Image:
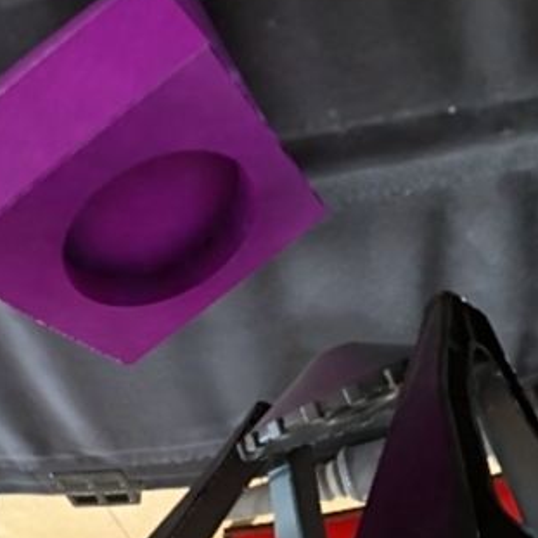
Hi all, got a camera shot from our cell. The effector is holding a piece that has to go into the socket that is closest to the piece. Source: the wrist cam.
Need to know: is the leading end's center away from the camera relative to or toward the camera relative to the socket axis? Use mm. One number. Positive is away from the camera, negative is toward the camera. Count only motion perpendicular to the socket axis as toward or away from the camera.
+27
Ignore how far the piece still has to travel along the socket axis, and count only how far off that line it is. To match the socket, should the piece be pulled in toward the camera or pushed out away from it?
Pulled in
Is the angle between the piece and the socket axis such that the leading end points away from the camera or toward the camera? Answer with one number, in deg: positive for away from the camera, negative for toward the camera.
-12
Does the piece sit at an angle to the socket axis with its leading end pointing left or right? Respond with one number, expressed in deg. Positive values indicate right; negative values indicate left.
+11
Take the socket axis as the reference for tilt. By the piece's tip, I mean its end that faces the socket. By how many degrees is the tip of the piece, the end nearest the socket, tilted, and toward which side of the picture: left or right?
11° to the right
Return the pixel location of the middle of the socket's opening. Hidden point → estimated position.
(164, 235)
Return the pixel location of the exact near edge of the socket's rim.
(119, 173)
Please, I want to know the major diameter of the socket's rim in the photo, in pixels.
210
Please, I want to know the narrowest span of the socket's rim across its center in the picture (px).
136
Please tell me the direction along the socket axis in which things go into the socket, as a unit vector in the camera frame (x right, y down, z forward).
[-0.53, -0.56, 0.64]
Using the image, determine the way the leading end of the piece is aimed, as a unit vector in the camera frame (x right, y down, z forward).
[-0.39, -0.77, 0.51]
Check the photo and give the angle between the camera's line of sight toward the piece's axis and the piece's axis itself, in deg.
79
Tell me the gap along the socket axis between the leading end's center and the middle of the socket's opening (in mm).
31
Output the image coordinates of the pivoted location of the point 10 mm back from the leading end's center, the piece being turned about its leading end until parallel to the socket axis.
(361, 387)
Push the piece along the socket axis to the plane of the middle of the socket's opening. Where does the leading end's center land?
(266, 257)
